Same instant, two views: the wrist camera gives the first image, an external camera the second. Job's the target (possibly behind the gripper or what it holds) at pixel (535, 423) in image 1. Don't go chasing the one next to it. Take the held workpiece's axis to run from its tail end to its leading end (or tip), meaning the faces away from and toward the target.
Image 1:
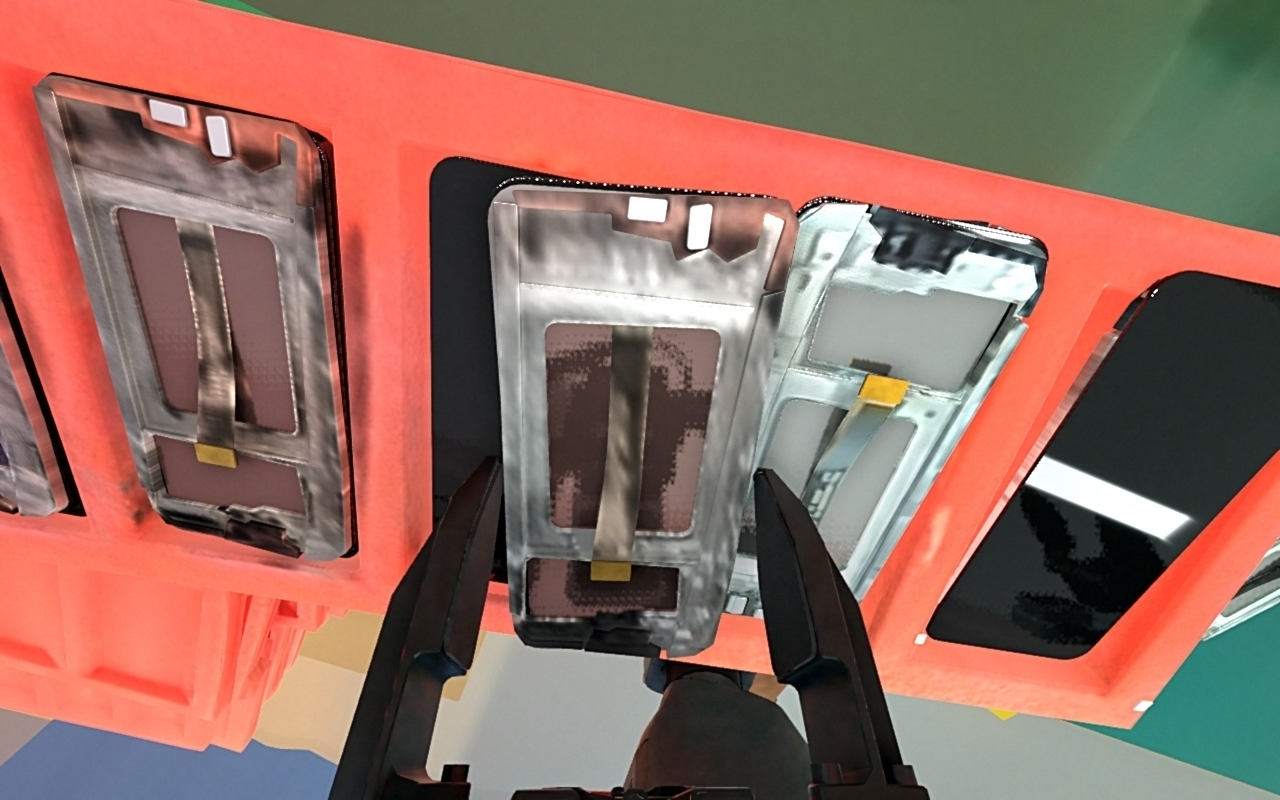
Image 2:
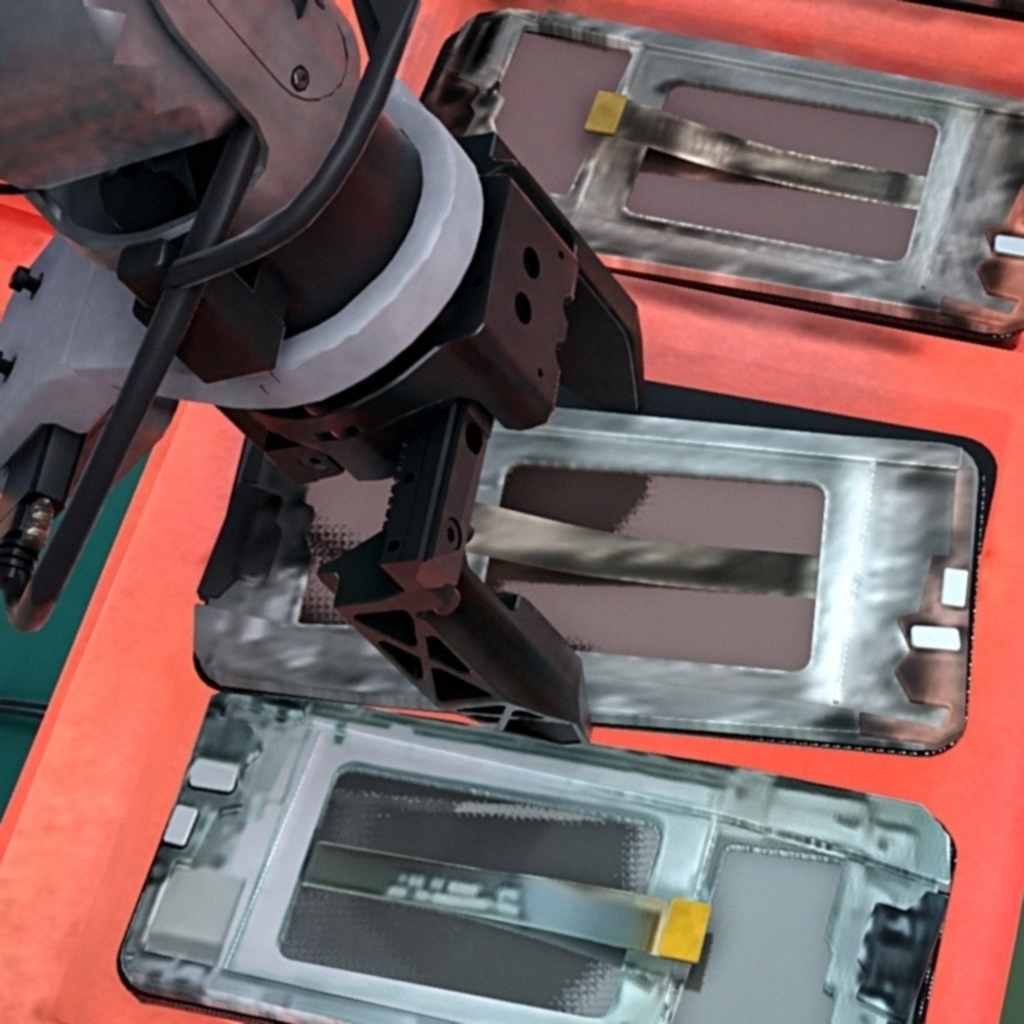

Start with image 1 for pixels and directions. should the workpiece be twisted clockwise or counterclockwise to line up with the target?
clockwise
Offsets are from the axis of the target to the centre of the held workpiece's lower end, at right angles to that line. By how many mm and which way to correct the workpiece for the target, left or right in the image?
33 mm left
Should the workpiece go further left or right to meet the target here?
left
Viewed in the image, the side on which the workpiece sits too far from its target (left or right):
Right
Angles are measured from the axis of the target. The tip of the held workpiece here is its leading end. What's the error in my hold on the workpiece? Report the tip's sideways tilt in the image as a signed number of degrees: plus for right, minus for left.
-4.5°
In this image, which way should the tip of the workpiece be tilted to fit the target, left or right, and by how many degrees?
Right, 4.5 degrees
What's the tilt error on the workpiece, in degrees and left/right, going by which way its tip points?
4.5° left
